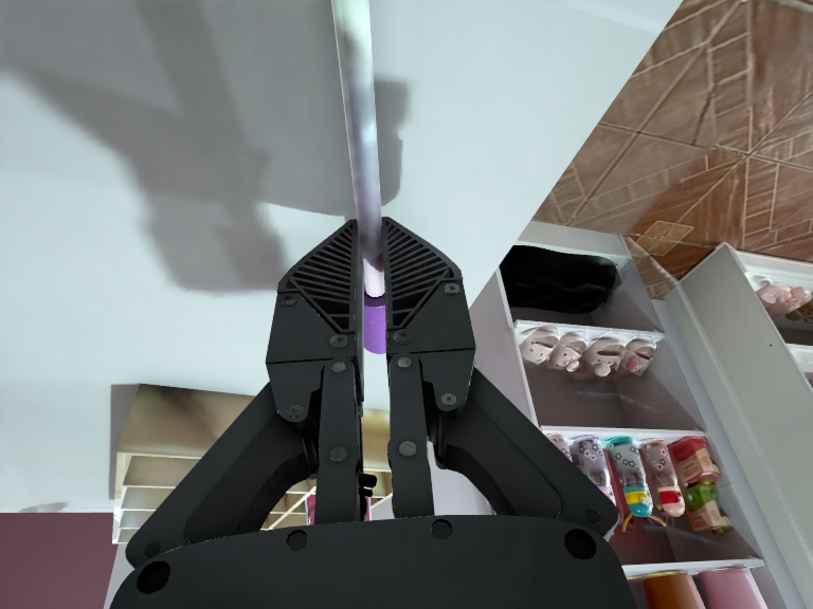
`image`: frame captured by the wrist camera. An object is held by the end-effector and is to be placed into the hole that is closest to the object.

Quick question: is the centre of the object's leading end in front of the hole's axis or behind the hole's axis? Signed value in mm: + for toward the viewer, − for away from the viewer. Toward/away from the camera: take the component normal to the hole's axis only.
2.6

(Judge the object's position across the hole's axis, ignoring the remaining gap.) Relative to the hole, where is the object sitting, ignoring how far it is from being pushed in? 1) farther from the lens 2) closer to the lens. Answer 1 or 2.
2

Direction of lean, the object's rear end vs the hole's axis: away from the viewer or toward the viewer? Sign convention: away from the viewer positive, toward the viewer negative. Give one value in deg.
0

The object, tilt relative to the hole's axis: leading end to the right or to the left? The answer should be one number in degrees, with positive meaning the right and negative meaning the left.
-1
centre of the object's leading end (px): (375, 291)
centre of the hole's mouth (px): (375, 287)
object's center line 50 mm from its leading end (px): (368, 209)
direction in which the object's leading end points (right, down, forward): [0.00, 0.57, 0.82]
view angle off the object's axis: 36°
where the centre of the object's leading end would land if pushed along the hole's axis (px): (376, 292)
